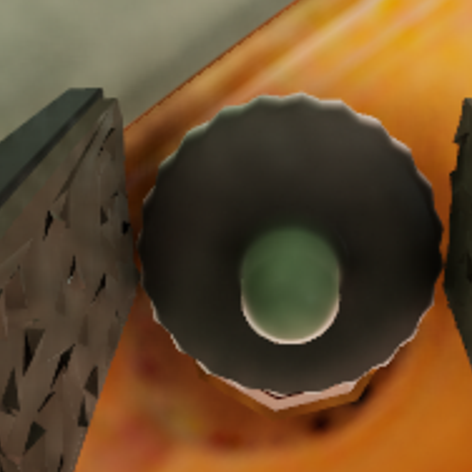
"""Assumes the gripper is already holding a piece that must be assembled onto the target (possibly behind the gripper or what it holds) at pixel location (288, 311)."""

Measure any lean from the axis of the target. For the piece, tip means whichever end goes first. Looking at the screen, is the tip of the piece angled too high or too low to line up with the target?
Too high

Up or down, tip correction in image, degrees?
Down 16°

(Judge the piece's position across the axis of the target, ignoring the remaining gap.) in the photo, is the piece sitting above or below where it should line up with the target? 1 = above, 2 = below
1

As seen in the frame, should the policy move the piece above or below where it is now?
Below
